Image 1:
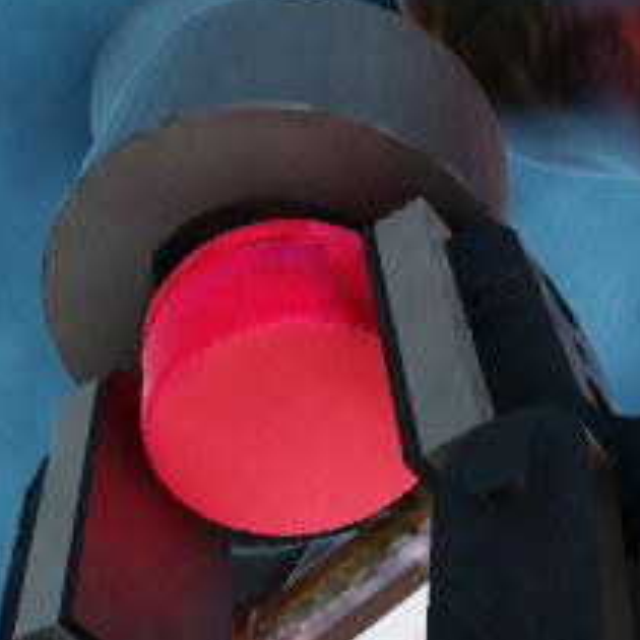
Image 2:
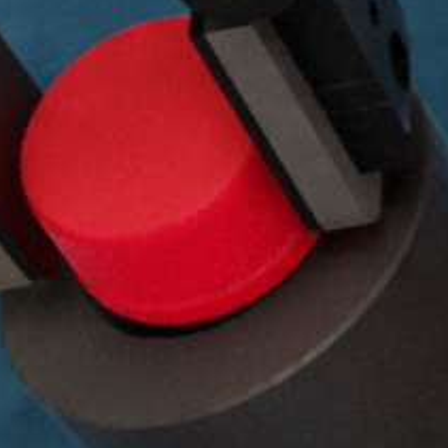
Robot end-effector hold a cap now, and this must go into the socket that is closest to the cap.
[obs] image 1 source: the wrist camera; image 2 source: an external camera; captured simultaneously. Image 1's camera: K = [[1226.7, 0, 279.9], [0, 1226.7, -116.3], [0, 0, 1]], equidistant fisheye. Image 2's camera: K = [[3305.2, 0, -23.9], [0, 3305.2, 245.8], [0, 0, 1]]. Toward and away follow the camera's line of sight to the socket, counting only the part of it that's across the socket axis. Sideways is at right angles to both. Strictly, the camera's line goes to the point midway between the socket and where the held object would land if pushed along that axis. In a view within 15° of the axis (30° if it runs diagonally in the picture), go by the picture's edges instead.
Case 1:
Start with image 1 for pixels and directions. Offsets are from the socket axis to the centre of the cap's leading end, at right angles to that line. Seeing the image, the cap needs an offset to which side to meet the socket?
The left

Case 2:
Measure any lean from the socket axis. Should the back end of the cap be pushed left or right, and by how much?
Left, 9°
